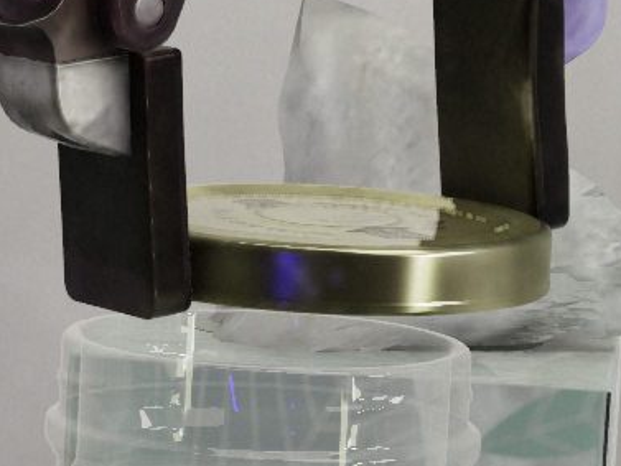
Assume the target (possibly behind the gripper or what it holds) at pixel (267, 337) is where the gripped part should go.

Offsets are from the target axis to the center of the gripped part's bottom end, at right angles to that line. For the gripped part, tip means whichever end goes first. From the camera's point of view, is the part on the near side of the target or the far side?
The far side.
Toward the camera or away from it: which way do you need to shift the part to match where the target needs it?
Toward
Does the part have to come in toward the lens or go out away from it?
in
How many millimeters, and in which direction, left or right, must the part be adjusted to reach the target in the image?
7.4 mm, left
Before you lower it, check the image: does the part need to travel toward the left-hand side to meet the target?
Yes
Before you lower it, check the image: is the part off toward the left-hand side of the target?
No
